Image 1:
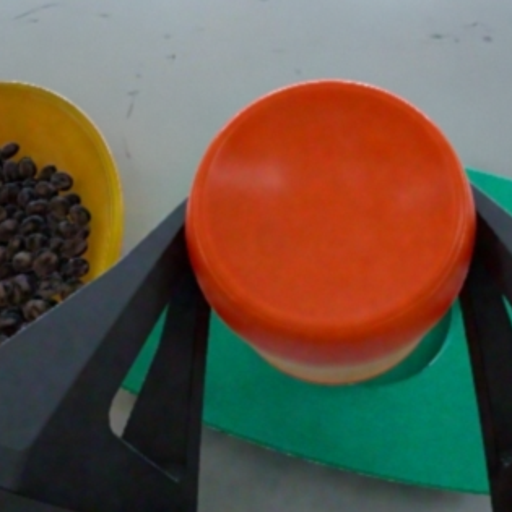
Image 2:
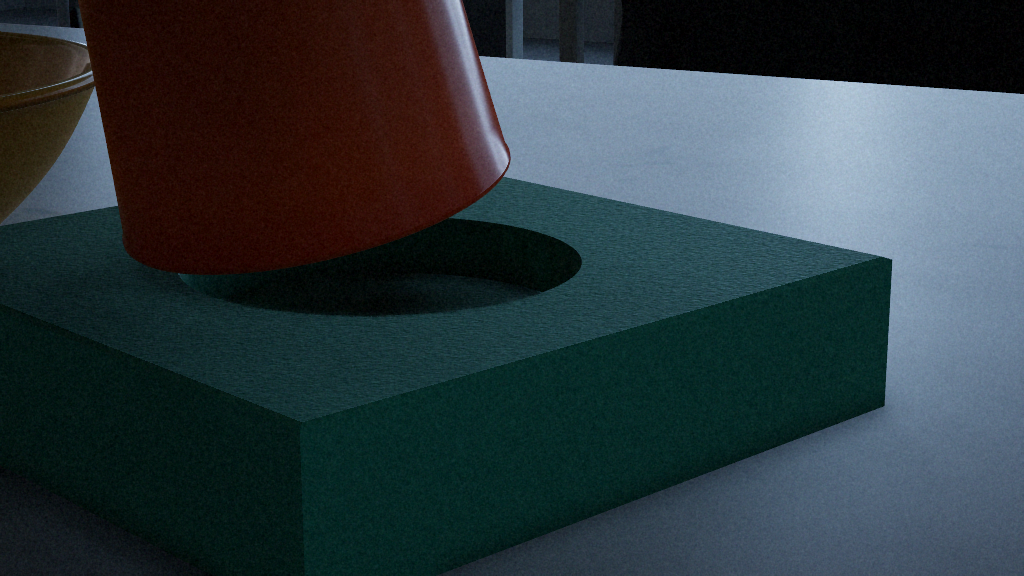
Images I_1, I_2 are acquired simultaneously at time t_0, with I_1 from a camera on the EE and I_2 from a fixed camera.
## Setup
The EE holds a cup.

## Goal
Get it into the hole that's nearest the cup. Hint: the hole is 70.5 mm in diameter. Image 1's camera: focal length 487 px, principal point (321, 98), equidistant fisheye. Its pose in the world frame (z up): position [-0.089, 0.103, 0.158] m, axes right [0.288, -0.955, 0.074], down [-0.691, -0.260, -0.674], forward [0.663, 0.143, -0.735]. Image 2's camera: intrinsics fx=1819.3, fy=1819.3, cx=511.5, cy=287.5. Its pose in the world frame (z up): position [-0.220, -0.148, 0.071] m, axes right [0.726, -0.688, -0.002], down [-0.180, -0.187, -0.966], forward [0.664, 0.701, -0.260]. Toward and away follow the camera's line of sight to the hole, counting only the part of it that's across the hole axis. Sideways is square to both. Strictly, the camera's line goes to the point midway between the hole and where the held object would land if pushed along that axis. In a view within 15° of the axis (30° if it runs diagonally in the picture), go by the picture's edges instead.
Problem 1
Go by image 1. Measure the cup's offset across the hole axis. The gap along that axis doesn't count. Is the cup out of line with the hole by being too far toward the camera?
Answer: Yes
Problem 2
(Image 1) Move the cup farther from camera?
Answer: Yes
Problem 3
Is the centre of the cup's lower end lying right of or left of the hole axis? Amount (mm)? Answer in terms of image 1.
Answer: left, 11.7 mm
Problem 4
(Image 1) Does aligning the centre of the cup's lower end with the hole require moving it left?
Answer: no
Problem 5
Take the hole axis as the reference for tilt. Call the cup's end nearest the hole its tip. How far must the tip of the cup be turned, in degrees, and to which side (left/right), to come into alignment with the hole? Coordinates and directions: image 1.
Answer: 2 degrees, left
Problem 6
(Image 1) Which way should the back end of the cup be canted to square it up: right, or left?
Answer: It should be canted right.
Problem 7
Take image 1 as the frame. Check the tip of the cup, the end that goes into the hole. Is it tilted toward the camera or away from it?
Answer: Away from it
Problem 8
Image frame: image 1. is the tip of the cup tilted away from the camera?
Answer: yes
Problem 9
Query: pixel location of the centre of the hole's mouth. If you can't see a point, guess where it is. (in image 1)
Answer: (366, 290)
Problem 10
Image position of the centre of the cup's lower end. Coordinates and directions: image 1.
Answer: (334, 282)
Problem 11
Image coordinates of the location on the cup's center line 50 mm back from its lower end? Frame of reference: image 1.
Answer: (332, 247)
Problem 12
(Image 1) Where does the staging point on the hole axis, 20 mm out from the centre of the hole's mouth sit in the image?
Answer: (376, 270)
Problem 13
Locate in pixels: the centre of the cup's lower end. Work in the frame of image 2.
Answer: (318, 198)
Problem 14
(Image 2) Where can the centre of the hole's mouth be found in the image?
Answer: (381, 260)
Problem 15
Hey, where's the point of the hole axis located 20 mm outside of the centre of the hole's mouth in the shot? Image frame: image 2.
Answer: (378, 148)
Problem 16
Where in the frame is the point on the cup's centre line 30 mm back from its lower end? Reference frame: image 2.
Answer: (278, 35)
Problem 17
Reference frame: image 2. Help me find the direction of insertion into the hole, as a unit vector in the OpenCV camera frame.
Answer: [0.00, 0.97, 0.26]
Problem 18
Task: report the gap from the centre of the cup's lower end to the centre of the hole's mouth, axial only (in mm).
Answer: 10.0 mm
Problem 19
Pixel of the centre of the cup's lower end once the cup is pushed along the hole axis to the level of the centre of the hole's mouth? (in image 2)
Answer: (320, 252)
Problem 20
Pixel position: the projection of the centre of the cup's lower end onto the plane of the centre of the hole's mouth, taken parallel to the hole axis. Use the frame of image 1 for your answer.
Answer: (331, 292)
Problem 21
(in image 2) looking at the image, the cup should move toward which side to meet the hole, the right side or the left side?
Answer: the right side
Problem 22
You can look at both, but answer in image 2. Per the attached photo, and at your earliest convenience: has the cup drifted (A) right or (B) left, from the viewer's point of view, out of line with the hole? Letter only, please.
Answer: B
